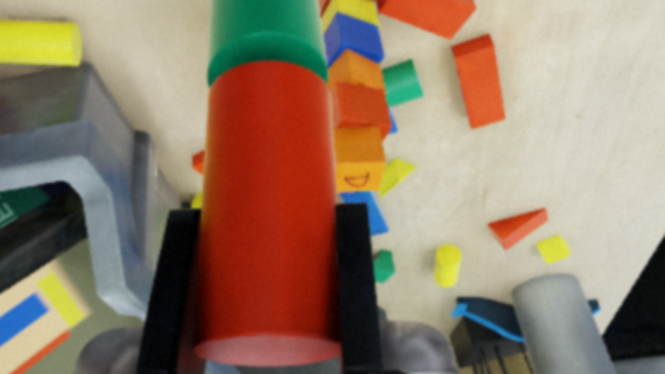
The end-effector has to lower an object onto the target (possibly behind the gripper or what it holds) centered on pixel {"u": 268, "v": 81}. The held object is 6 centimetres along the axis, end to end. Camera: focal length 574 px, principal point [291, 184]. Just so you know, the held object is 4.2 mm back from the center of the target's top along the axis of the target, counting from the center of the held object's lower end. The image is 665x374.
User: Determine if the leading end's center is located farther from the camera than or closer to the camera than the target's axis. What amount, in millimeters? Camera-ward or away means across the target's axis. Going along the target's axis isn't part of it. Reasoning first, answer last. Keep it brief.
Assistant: Leading end at [269, 99], target at [268, 81]
Gap along the axis ≈ 4.2 mm
Pushed straight on, it lands at [269, 87]
Its miss has a component of 5.5 px farther from the camera
Scale that way ≈ 3.01 px/mm
Offset = 5.5 / 3.01 = 1.8 mm
=> 1.8 mm farther
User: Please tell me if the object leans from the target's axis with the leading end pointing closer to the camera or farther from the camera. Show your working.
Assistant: If it were straight, the object would be seen about 45° from end-on
It's seen about 54° from end-on
Its tail end leans 54 - 45 = 9° farther from the camera, so its leading end points closer to the camera
=> closer
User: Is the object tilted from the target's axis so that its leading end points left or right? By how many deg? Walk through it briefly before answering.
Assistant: Leading end at [269, 99]
50 mm back along its center line: [269, 303]
If it were straight, that would be at [280, 289]
The difference has a component of 11.5 px left
At about 5.14 px/mm, that's 11.5 / 5.14 = 2.2 mm
Its tail end leans asin(2.2 / 50) = 3° that way, so its leading end points right
=> 3° right
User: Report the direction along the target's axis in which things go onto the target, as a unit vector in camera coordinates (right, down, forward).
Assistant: [-0.06, -0.81, 0.59]
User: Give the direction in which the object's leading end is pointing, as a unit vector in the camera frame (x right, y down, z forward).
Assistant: [-0.02, -0.88, 0.47]
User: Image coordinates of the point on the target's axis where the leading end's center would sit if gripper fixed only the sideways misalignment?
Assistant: [268, 94]
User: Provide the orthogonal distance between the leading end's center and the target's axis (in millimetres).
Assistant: 1.8
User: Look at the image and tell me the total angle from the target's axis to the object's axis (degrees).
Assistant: 9
